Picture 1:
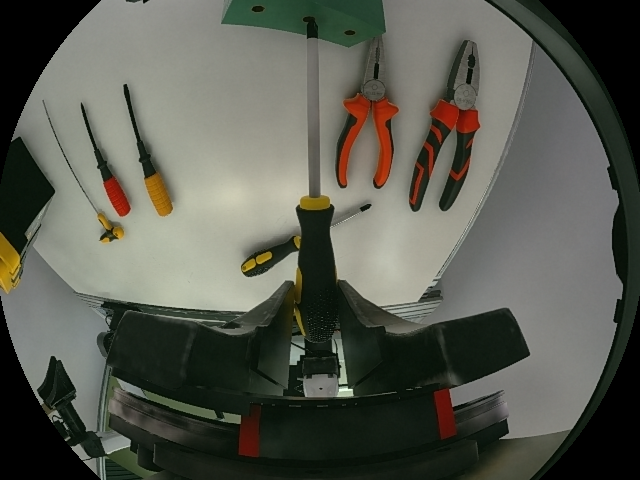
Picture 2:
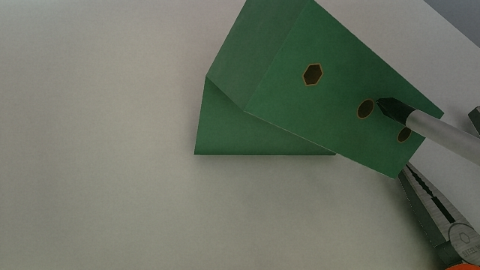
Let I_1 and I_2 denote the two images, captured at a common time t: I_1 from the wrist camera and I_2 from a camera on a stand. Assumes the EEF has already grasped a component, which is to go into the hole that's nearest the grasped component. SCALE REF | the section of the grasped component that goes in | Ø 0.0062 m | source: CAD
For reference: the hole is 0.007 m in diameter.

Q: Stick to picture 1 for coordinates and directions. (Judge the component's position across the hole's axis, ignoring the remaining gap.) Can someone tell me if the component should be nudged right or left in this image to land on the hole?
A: It should be nudged left.

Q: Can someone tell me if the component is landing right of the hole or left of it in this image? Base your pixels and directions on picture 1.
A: It's landing right of it.

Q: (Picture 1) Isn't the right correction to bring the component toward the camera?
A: No
